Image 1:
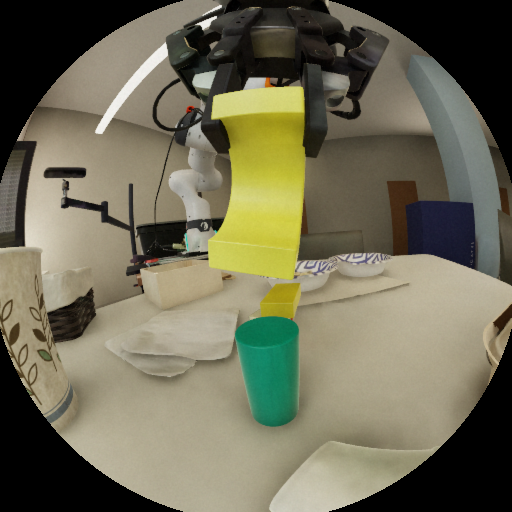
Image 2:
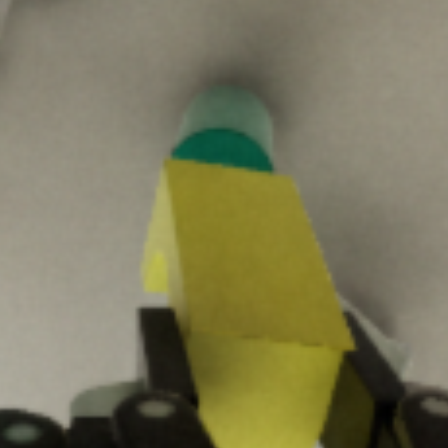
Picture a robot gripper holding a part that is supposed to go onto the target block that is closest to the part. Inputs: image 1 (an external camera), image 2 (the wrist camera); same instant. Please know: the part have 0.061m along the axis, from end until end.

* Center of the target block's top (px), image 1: (266, 329)
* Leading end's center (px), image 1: (259, 260)
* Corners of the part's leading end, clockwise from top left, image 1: (208, 267), (238, 246), (298, 253), (293, 281)
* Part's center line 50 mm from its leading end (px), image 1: (264, 131)
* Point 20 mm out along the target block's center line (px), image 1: (262, 285)
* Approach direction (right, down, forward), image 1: [0.11, 0.99, 0.10]
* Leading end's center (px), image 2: (215, 221)
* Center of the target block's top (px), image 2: (219, 181)
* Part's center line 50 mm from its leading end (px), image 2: (245, 364)
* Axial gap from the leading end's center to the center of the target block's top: 31 mm
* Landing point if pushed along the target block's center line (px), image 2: (219, 182)
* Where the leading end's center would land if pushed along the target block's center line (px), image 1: (266, 329)
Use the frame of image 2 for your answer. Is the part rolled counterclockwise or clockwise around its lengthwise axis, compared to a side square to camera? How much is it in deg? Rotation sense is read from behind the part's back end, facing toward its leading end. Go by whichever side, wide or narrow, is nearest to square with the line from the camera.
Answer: Clockwise, 24°
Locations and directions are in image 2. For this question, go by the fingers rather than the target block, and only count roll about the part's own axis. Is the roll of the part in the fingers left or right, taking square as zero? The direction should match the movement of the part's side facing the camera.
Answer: Right
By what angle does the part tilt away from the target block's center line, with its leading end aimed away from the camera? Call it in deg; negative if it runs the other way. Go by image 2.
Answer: -11
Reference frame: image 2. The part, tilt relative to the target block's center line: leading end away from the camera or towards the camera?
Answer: Towards
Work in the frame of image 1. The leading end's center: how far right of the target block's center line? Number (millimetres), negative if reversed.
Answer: 0
